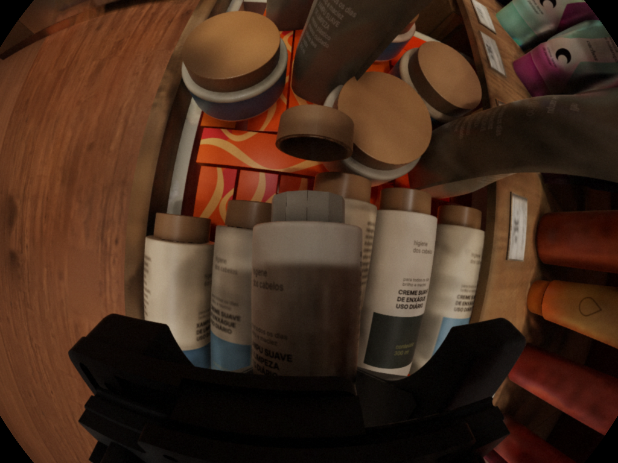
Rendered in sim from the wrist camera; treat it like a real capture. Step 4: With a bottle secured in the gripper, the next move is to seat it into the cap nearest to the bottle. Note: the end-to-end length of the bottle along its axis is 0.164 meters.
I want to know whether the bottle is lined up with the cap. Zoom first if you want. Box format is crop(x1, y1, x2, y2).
crop(150, 70, 510, 430)
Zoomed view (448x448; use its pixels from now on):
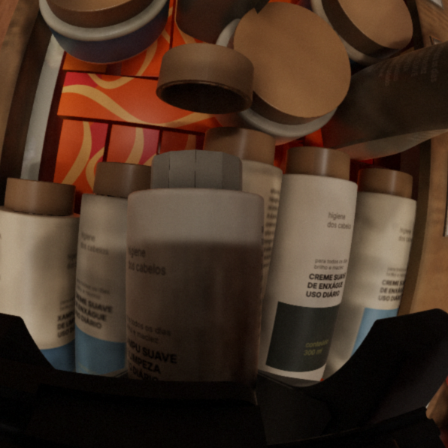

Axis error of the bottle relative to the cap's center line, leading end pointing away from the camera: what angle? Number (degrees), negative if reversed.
5

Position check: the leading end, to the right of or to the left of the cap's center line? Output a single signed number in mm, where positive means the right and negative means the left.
0.4

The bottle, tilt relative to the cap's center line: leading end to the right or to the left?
Left

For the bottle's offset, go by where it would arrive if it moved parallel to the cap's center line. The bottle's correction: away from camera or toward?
Away from the camera.

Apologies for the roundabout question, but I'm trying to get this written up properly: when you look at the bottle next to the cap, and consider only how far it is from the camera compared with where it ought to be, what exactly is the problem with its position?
It's too close to the camera

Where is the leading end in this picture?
[196, 161]

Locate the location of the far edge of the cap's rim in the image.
[202, 112]

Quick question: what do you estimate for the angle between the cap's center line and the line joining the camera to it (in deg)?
71°

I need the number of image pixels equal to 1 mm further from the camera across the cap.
0.7

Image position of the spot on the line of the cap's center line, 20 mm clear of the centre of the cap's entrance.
[198, 140]

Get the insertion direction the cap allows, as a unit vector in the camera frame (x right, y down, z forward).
[0.12, -0.99, 0.01]

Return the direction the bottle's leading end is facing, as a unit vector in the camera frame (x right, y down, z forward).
[0.02, -1.00, 0.10]

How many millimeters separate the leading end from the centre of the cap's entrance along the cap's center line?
30.5 mm

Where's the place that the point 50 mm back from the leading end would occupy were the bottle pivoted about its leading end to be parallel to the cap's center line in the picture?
[182, 274]

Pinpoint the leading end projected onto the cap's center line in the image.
[195, 163]

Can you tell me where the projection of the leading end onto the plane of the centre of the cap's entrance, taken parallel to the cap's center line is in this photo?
[205, 96]
